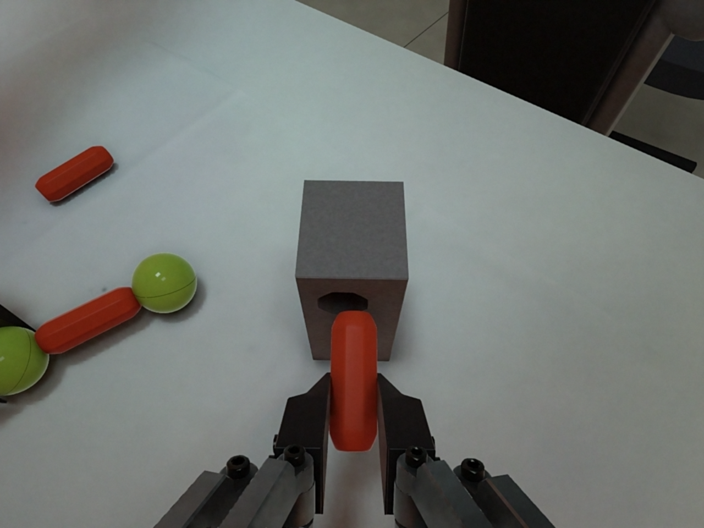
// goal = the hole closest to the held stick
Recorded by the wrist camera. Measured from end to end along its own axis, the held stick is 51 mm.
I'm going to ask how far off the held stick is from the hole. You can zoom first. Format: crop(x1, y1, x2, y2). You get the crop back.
crop(230, 230, 520, 520)
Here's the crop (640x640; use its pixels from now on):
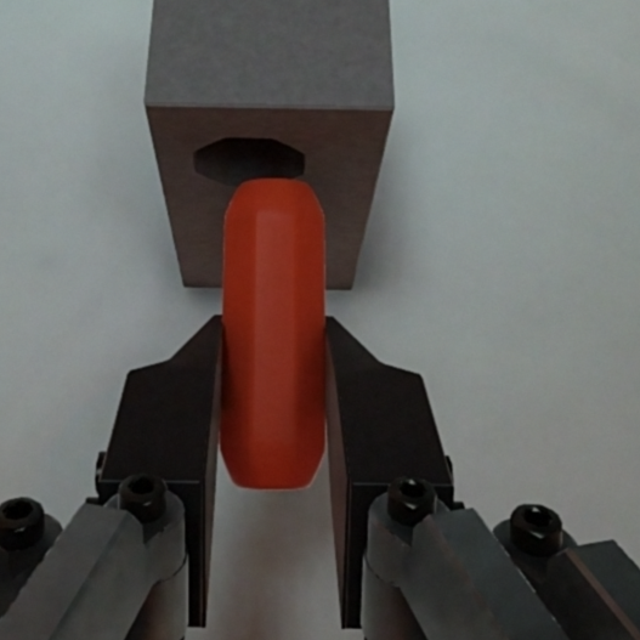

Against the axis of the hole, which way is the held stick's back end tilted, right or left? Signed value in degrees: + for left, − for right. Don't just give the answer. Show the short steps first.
Leading end at (274, 184)
50 mm back along its center line: (271, 482)
If it were straight, that would be at (270, 479)
The difference has a component of 2.9 px right
At about 6.24 px/mm, that's 2.9 / 6.24 = 0.5 mm
Its back end leans asin(0.5 / 50) = 1° that way, so its leading end points left
Answer: -1

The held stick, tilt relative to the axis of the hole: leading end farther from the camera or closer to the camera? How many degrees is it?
12° closer

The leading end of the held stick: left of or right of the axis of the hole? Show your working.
Leading end at (274, 184), hole at (249, 163)
Gap along the axis ≈ 7.1 mm
Pushed straight in, it lands at (275, 149)
Its miss has a component of 25.7 px right
Scale that way ≈ 5.32 px/mm
Offset = 25.7 / 5.32 = 4.8 mm
Answer: right

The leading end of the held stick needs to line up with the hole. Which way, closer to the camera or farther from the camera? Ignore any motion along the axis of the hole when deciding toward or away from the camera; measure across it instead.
farther

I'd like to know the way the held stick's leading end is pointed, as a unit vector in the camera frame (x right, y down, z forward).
[0.01, -0.95, 0.32]

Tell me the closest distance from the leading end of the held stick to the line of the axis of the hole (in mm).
7.7
